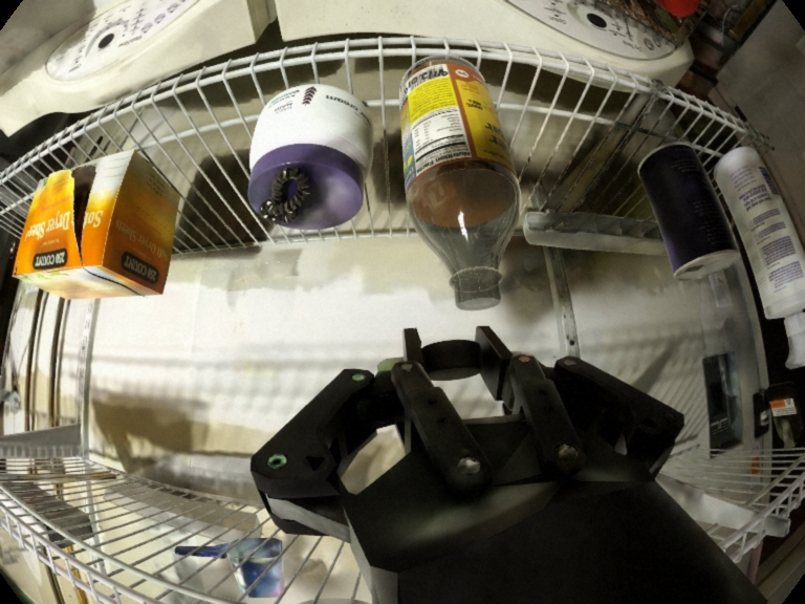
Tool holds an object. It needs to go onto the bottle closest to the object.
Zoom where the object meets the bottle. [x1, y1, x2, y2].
[330, 230, 550, 450]
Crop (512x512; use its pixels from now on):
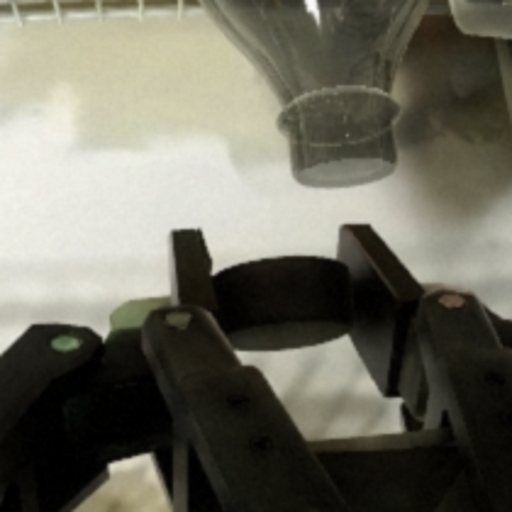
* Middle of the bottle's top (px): (345, 174)
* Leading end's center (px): (278, 278)
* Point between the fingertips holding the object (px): (269, 266)
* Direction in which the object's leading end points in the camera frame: [-0.05, -0.90, 0.43]
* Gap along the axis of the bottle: 24 mm
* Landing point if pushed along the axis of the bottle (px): (270, 170)
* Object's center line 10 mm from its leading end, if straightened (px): (281, 325)
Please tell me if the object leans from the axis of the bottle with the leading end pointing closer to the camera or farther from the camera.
Farther
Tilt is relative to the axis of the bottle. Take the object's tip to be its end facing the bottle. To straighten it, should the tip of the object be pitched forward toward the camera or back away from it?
The tip should be pitched forward toward the camera.
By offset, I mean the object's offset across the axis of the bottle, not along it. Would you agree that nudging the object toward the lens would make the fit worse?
Yes
